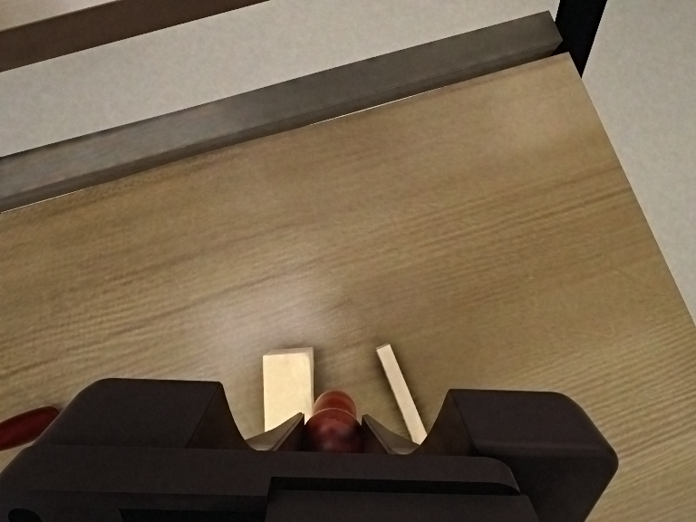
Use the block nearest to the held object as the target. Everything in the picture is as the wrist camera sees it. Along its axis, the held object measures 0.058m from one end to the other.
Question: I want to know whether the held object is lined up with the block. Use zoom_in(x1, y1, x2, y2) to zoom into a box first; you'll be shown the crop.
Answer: zoom_in(220, 260, 480, 520)
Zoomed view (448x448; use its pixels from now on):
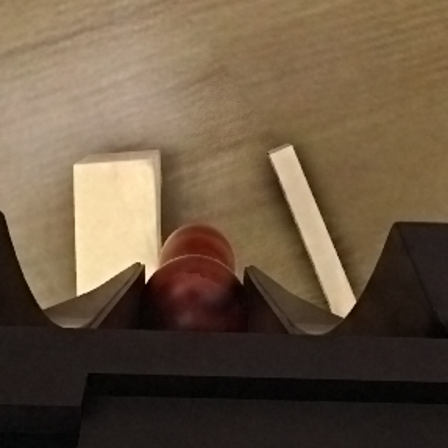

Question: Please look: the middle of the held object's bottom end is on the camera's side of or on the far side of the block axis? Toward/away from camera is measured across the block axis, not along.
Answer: camera's side

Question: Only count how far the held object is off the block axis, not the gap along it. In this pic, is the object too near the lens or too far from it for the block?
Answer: Too near

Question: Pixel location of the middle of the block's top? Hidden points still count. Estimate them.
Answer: (116, 252)

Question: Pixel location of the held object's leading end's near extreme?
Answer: (207, 223)

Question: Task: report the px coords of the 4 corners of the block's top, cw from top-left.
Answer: (72, 163), (154, 158), (163, 343), (77, 350)

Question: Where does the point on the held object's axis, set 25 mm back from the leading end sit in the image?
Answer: (195, 286)

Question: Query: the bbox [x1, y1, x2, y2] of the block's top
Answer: [72, 158, 163, 350]

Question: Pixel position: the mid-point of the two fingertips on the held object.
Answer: (190, 277)

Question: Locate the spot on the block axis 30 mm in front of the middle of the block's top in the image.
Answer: (102, 281)

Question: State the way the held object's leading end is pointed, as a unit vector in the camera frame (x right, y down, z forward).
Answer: [-0.02, 0.16, 0.99]

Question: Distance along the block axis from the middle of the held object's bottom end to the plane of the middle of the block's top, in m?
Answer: 0.0156 m

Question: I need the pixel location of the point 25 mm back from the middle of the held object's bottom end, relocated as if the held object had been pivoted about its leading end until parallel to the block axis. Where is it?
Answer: (196, 288)

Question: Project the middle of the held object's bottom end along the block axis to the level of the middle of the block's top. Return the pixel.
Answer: (198, 247)
